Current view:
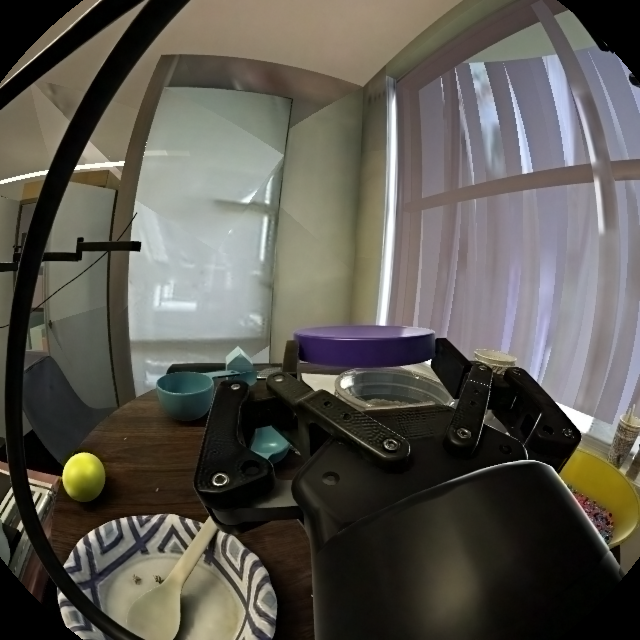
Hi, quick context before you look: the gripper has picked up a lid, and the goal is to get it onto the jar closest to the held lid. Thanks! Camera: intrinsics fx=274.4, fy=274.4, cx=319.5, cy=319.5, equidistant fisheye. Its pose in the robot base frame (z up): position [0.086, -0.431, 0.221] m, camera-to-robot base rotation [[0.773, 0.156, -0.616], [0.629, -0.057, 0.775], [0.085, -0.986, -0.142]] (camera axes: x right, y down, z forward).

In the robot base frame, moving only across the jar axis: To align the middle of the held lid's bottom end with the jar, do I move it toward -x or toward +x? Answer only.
+x
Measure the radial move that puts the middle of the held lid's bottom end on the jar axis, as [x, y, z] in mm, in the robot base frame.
[19.1, 19.1, 0.0]
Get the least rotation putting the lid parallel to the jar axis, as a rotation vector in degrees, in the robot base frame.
[1, 8, 0]
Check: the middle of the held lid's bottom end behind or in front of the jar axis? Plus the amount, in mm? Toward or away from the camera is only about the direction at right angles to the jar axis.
9.5 mm in front
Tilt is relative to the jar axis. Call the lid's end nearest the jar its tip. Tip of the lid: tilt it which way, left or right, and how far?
6.7° to the left
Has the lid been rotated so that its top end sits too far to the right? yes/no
no
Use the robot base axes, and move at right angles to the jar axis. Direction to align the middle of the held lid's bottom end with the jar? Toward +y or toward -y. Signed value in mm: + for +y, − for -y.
19.1
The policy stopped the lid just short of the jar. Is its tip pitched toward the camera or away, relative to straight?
Its tip is pitched toward the camera.
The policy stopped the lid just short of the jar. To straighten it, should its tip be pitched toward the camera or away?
Its tip should be pitched away from the camera.
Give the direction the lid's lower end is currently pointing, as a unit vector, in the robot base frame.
[0.13, -0.01, -0.99]
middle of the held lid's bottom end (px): [364, 352]
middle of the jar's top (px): [396, 384]
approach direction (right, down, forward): [-0.09, 0.99, 0.14]
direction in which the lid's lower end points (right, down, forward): [0.01, 1.00, 0.05]
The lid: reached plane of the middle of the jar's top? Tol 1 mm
no
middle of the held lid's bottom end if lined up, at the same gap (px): [401, 353]
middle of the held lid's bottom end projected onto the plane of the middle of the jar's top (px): [359, 384]
